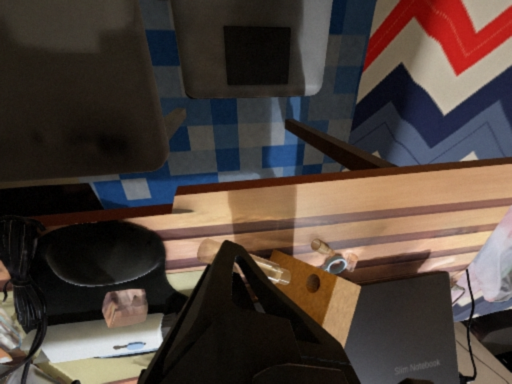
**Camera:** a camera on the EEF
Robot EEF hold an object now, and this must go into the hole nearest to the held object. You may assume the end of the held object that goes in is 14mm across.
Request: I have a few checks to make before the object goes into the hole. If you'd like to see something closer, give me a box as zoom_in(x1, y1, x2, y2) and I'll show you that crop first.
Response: zoom_in(230, 240, 330, 340)
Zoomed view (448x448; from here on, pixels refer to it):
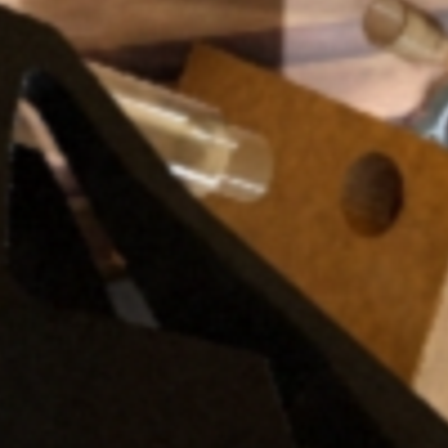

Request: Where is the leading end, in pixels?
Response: (250, 168)

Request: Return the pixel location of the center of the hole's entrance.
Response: (371, 193)

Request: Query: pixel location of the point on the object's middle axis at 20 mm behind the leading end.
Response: (157, 135)

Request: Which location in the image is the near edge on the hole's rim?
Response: (402, 205)

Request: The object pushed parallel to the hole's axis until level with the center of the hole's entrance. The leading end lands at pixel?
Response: (373, 214)

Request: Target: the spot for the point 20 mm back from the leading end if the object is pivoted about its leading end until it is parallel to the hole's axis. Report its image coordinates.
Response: (156, 132)

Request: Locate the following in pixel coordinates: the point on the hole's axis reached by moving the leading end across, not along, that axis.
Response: (250, 146)
